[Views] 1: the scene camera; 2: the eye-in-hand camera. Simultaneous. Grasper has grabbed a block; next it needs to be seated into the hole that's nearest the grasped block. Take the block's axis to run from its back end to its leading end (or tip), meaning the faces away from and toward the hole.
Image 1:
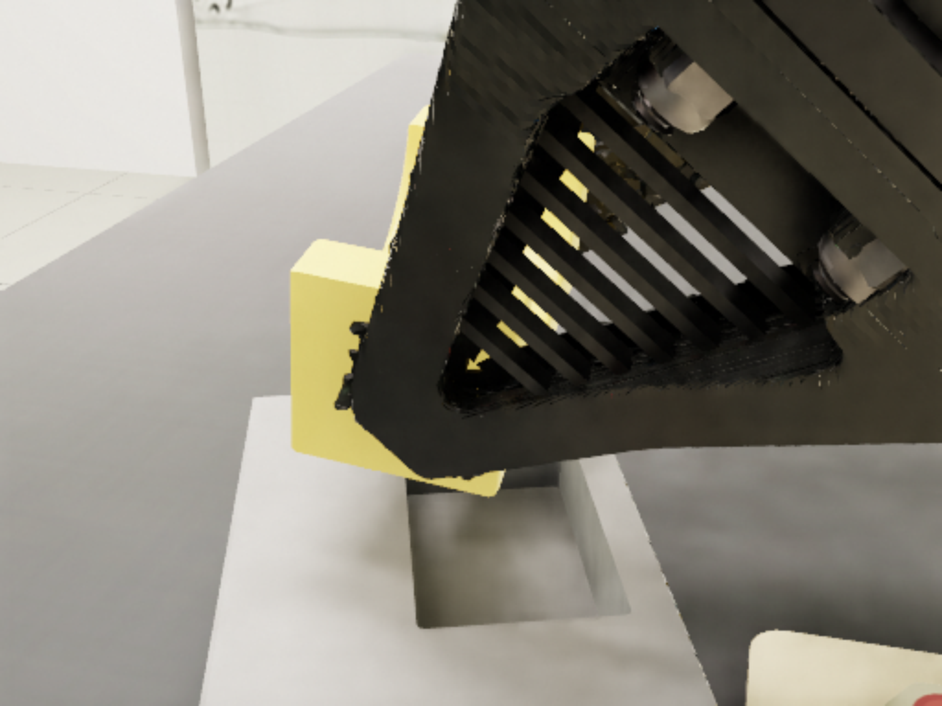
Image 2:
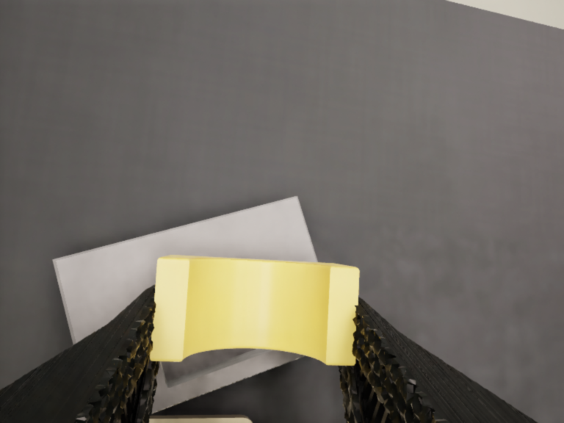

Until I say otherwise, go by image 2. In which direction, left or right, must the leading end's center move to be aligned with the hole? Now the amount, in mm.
3 mm left

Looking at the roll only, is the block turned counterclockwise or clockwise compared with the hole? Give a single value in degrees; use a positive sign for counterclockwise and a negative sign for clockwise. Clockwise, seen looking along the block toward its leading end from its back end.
-19.3

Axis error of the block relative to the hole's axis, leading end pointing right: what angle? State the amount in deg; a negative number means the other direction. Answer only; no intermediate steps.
6.9

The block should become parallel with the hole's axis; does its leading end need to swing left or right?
Left

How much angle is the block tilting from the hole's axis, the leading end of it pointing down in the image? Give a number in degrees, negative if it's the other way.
-7.1

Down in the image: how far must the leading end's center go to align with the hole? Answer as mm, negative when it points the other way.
9

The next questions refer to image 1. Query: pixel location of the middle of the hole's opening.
(500, 501)

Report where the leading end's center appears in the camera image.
(448, 357)

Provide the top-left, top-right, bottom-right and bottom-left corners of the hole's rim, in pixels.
(400, 417), (561, 408), (633, 614), (416, 629)

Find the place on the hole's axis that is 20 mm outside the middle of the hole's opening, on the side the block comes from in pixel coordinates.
(500, 389)

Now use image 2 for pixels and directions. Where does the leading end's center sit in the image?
(251, 300)

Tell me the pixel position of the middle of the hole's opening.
(232, 323)

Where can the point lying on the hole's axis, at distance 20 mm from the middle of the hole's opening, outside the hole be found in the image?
(241, 326)

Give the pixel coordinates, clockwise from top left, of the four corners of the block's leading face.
(168, 254), (335, 263), (332, 345), (162, 340)

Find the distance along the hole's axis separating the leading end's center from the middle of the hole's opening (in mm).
23

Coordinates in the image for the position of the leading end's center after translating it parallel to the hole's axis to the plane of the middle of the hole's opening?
(240, 301)

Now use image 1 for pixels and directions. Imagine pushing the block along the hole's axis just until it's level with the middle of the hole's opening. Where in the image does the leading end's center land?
(451, 486)
